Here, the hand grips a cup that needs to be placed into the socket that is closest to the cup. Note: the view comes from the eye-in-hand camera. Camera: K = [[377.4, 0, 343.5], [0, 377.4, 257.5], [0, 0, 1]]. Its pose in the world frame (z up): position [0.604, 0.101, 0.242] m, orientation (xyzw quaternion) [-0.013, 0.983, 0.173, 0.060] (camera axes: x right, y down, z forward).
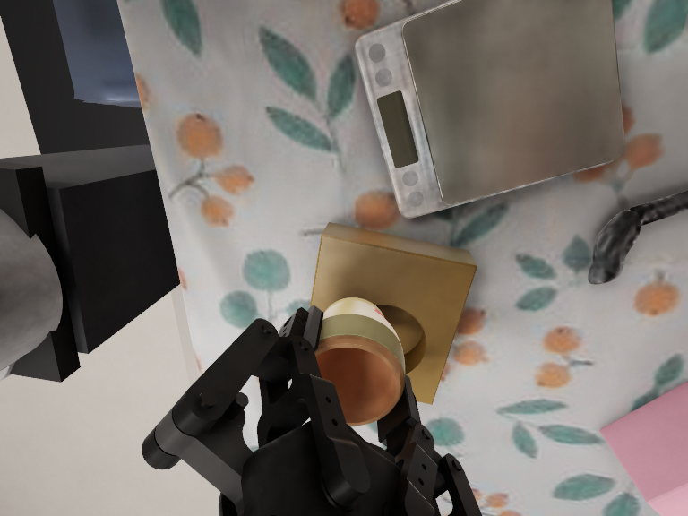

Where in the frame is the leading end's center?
(353, 325)

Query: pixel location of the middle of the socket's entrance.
(382, 343)

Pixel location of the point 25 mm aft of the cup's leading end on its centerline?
(351, 349)

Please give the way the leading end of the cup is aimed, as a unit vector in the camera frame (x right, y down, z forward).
[0.07, -0.38, 0.92]

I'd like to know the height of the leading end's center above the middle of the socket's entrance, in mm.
5.2

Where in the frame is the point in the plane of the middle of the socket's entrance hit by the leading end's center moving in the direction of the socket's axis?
(354, 321)

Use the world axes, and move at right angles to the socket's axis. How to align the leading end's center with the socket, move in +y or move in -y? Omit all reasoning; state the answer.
+y

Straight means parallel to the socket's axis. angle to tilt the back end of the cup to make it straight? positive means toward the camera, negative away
+2°

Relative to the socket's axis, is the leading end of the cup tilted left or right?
Left

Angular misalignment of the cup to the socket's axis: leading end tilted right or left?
Left

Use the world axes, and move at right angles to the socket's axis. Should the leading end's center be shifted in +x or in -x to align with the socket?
-x

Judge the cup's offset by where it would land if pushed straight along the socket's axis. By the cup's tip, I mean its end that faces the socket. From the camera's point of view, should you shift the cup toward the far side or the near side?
The far side

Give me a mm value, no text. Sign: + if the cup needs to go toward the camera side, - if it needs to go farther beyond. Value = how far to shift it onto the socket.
-13.5

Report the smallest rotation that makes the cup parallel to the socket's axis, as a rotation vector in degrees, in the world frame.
[3, 3, 0]

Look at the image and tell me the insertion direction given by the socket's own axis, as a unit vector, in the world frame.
[0.00, 0.00, -1.00]

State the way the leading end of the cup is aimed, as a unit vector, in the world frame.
[0.05, -0.05, -1.00]
